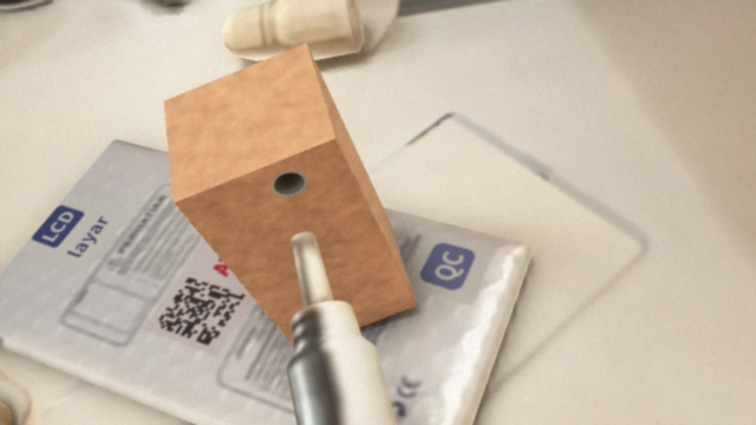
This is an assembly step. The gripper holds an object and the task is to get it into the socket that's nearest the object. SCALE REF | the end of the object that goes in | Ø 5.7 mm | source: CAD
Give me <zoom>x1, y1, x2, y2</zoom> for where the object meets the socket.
<zoom>150, 90, 430, 370</zoom>
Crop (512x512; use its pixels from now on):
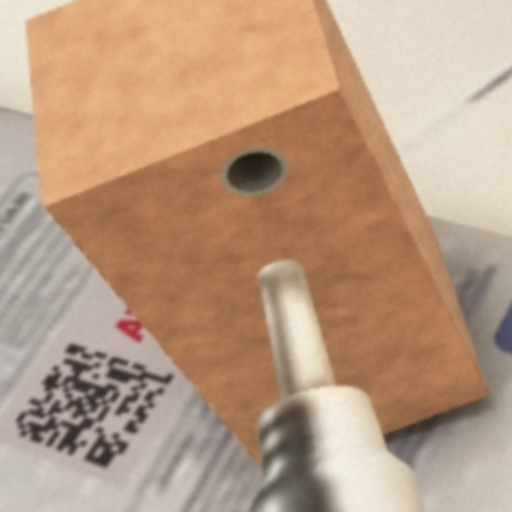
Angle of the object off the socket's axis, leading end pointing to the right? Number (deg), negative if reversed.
0
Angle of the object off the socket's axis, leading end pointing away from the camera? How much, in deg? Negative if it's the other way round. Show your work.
Leading end at [280, 272]
20 mm back along its center line: [319, 438]
If it were straight, that would be at [315, 422]
The difference has a component of 19.6 px further from the camera
At about 5.35 px/mm, that's 19.6 / 5.35 = 3.7 mm
Its rear end leans asin(3.7 / 20) = 11° that way, so its leading end points nearer to the camera
So: -11
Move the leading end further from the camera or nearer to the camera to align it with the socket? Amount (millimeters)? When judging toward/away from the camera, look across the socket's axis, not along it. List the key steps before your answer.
Leading end at [280, 272], socket at [254, 172]
Gap along the axis ≈ 19.9 mm
Pushed straight in, it lands at [251, 146]
Its miss has a component of 25.7 px nearer to the camera
Scale that way ≈ 5.81 px/mm
Offset = 25.7 / 5.81 = 4.4 mm
So: 4.4 mm further
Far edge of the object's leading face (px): [282, 282]
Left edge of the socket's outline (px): [227, 178]
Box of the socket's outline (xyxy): [226, 152, 282, 191]
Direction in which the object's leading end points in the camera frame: [-0.25, -0.84, 0.49]
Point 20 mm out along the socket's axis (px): [283, 297]
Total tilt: 11 deg
